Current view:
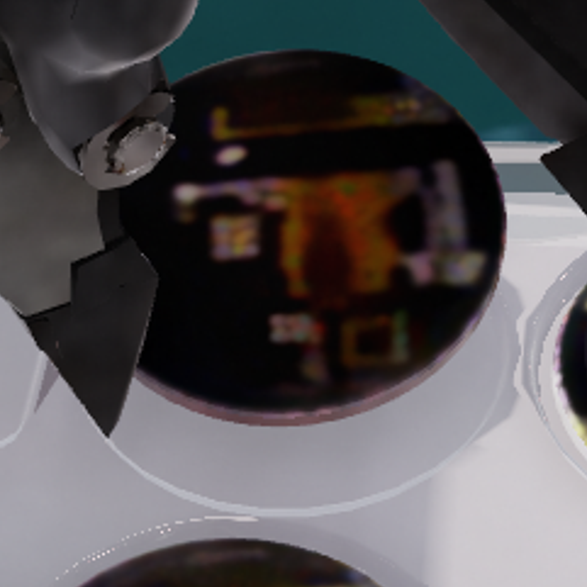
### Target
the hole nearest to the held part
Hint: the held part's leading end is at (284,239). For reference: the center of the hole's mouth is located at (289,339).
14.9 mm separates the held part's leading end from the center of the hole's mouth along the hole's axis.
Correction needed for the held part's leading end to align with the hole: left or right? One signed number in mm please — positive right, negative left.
0

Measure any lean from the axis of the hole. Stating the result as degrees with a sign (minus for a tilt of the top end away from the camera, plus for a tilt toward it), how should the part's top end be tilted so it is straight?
-13.4°

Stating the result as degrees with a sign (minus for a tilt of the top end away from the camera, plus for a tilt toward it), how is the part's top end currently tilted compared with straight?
+13.4°

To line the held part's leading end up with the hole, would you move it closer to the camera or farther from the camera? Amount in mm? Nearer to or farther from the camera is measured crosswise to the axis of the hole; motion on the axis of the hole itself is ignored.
0 mm

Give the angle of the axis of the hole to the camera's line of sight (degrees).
44.3

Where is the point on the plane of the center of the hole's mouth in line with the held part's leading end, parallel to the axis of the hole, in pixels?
(285,338)

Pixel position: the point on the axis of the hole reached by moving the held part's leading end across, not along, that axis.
(288,241)
